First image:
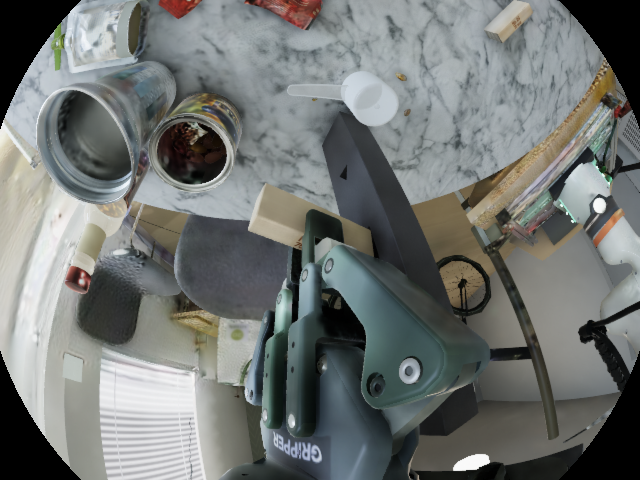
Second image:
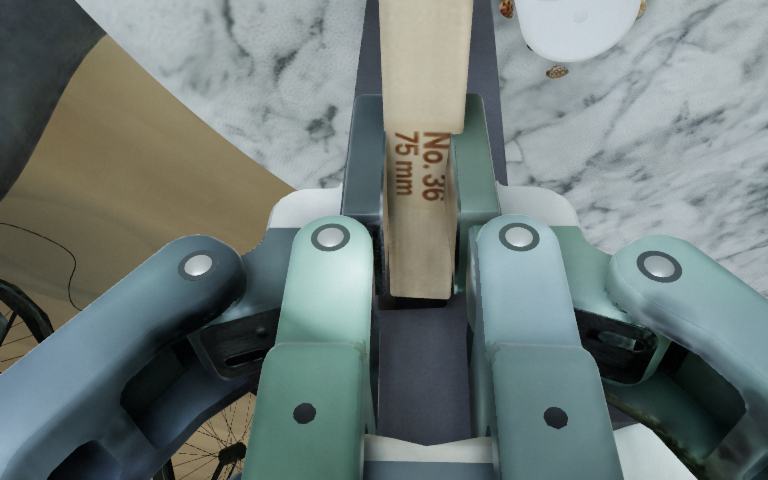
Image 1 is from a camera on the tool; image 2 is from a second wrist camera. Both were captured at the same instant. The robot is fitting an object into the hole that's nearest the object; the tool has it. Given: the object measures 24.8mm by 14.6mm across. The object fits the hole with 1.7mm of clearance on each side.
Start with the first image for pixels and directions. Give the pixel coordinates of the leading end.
[365, 250]
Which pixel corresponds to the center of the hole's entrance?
[367, 250]
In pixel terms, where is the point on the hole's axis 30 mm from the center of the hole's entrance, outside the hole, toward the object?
[327, 245]
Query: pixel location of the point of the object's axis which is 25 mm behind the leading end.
[334, 237]
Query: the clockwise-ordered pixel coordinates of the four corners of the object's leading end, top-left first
[357, 241], [371, 230], [375, 261], [360, 271]
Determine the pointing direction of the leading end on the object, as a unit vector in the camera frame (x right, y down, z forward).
[0.85, 0.34, 0.40]
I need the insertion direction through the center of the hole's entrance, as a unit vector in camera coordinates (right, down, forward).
[0.91, 0.11, 0.39]
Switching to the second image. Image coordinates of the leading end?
[422, 261]
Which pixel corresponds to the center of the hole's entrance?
[413, 262]
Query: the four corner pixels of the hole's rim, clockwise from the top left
[383, 222], [446, 217], [447, 307], [377, 310]
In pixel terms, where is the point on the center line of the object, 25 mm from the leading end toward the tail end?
[424, 187]
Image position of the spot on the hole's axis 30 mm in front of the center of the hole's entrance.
[391, 190]
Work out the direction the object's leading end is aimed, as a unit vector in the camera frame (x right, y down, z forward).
[0.03, 0.70, 0.71]
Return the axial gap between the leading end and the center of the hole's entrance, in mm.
4.4 mm
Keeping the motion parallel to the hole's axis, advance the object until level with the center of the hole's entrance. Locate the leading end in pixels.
[425, 270]
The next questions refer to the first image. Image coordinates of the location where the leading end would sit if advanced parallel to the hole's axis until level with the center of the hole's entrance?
[371, 251]
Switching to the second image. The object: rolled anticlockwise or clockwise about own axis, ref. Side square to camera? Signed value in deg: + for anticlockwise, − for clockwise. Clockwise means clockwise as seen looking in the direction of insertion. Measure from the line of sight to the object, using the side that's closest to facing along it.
-2
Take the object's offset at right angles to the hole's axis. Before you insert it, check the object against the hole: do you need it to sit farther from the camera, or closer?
Farther
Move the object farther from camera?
Yes
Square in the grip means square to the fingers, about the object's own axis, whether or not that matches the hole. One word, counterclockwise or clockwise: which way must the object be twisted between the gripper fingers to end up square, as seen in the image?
counterclockwise
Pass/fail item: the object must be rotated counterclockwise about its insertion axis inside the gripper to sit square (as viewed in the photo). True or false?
True
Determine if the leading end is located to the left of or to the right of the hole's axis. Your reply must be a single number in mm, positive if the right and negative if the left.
2.4
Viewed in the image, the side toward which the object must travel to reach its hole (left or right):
Left
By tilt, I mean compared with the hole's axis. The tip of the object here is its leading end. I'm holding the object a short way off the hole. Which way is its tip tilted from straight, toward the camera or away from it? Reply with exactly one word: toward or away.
toward
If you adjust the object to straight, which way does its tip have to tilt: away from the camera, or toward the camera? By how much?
Away from the camera, 7 degrees
